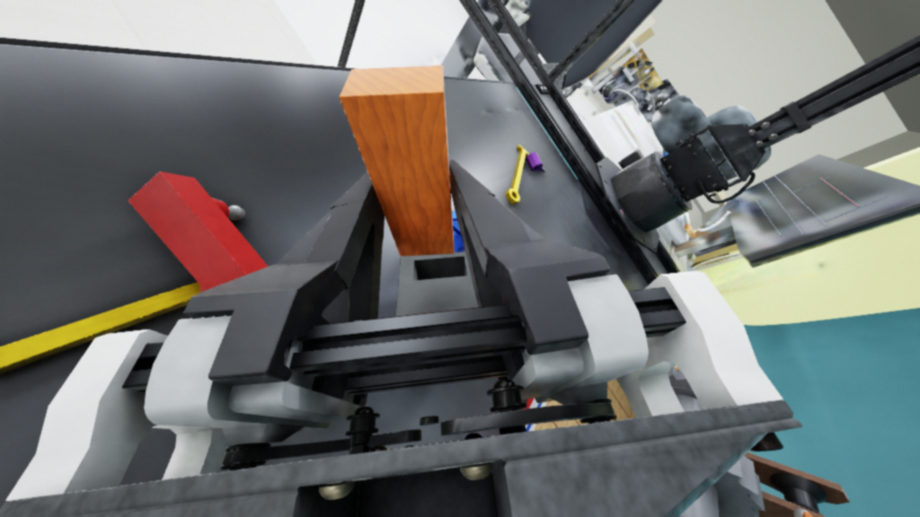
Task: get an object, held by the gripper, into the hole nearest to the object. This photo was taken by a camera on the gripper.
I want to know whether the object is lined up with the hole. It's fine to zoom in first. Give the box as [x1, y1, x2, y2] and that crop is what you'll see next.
[240, 0, 620, 380]
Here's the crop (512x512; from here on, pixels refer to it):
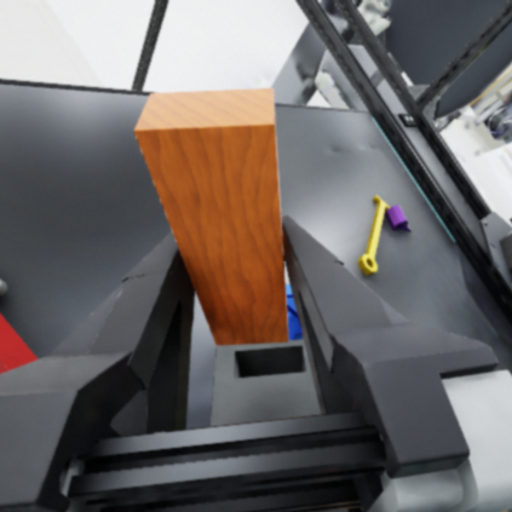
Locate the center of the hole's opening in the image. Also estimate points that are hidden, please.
(269, 361)
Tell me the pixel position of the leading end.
(253, 335)
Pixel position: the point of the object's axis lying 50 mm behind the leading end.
(233, 238)
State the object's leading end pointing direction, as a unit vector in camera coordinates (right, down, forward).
[0.02, 0.57, 0.82]
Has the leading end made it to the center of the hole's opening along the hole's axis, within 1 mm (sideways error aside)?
no
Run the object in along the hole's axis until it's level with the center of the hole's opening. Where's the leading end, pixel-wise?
(259, 374)
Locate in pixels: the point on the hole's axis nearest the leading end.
(264, 321)
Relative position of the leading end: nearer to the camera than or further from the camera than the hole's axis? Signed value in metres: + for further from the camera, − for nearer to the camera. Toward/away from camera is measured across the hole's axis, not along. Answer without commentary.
-0.0077
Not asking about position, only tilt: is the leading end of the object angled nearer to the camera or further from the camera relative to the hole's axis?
further
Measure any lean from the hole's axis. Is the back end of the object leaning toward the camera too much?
Yes
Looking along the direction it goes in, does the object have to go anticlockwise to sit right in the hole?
Yes
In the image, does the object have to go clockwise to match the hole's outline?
No.
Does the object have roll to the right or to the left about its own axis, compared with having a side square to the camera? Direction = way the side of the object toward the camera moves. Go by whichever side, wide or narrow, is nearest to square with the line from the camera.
left
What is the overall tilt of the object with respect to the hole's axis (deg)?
9°
